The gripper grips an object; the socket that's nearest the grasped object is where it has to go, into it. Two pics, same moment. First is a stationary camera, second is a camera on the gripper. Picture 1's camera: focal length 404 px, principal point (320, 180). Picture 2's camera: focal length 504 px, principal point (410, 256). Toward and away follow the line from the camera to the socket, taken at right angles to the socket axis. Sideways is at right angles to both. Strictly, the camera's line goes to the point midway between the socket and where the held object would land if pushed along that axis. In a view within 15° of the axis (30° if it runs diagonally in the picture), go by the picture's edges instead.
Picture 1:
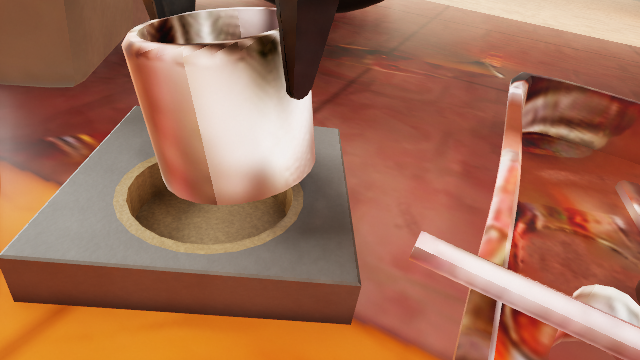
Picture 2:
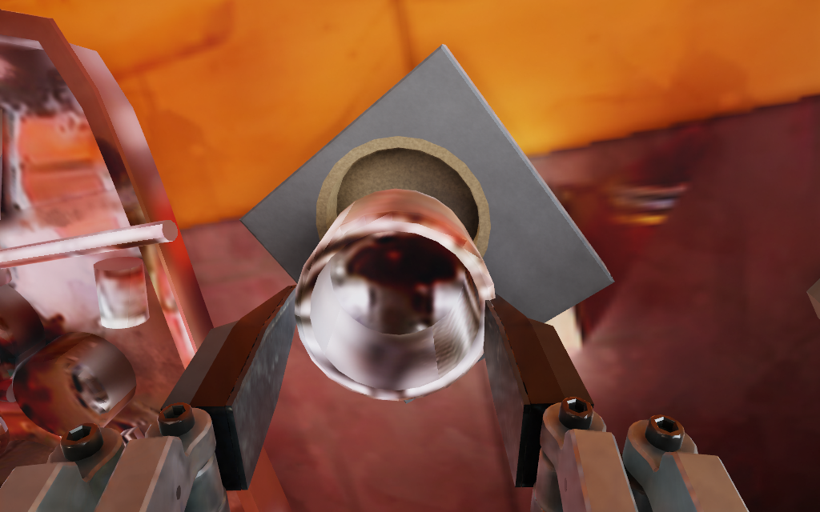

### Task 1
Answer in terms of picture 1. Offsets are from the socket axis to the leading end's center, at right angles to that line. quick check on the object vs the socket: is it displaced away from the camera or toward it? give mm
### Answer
away from the camera, 7.8 mm
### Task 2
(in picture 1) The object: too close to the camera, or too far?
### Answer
Too far
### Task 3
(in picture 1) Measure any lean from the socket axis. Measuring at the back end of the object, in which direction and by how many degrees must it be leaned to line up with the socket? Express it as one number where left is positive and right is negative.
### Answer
-11°
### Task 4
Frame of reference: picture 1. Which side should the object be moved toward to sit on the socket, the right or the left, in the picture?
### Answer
left
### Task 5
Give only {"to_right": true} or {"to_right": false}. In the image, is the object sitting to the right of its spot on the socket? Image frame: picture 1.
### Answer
{"to_right": true}
